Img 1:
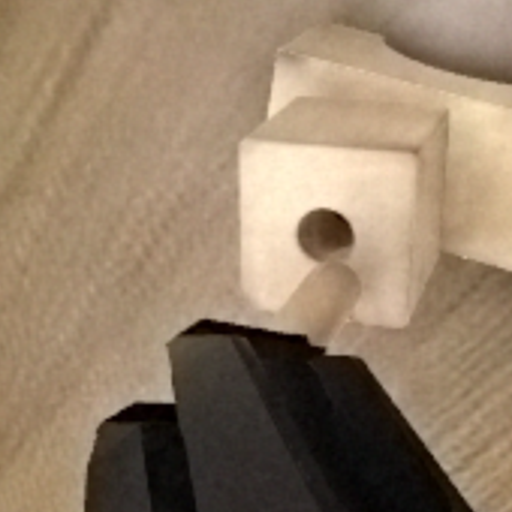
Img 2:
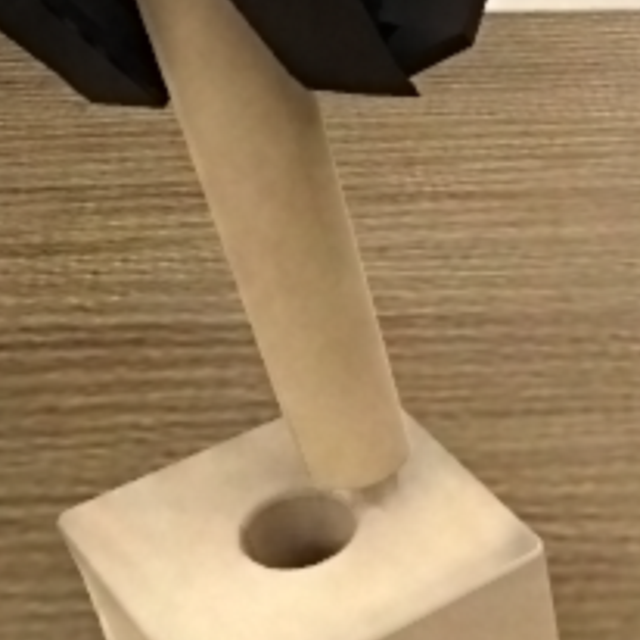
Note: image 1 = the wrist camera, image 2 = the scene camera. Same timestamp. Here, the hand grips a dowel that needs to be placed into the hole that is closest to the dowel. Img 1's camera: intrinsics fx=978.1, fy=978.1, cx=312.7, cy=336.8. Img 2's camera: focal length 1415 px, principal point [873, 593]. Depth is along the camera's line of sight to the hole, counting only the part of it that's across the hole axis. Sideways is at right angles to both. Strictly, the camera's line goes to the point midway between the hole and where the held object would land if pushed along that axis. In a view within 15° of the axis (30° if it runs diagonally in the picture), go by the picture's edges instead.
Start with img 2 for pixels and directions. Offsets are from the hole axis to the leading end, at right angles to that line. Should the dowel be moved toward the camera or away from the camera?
toward the camera
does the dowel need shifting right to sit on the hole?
no
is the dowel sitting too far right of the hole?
yes
